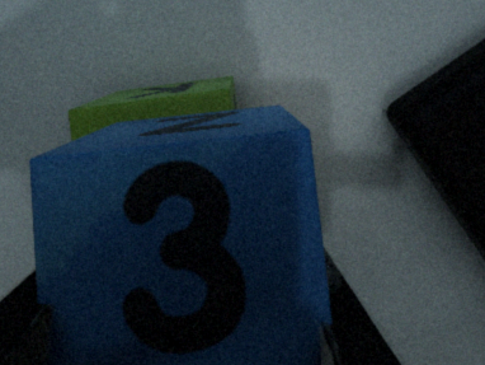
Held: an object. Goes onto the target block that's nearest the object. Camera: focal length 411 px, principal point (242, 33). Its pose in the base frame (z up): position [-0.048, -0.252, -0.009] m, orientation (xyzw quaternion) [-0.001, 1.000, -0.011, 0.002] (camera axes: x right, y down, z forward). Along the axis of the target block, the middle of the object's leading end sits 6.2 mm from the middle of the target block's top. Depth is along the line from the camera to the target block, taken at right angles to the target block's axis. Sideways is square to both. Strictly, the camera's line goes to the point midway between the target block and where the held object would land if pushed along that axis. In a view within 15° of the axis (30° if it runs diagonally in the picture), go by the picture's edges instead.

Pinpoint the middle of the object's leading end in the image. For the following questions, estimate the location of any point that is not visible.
(206, 199)

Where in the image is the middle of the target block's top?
(158, 179)

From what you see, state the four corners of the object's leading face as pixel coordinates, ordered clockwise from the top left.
(115, 122), (281, 104), (300, 279), (129, 298)

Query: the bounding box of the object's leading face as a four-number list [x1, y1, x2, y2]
[115, 104, 300, 298]

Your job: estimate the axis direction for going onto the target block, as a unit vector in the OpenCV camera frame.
[0.00, 0.02, 1.00]

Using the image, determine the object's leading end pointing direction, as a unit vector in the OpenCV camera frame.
[-0.01, 0.09, 1.00]

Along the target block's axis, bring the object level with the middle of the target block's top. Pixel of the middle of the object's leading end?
(208, 191)

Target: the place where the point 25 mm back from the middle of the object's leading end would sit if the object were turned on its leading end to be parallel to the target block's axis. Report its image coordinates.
(197, 241)

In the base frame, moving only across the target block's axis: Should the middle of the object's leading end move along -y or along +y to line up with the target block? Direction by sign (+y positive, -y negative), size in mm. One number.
-3.7

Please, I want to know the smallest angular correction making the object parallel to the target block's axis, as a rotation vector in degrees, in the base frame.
[-4, 1, 0]

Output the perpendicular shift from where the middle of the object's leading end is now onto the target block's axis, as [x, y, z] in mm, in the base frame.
[15.4, -3.7, 0.0]

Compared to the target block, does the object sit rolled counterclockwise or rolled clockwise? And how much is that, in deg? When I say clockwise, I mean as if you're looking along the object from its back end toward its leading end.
2° clockwise

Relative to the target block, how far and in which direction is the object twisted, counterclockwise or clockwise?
It's twisted 2° clockwise.

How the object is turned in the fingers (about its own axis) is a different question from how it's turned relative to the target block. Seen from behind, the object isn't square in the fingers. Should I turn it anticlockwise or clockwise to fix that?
clockwise

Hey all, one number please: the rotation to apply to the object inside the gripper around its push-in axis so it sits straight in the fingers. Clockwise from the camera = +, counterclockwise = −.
9°

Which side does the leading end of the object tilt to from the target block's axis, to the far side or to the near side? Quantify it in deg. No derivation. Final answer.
4° to the far side

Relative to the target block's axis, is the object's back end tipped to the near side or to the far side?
Near side

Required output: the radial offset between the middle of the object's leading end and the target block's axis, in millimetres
15.8
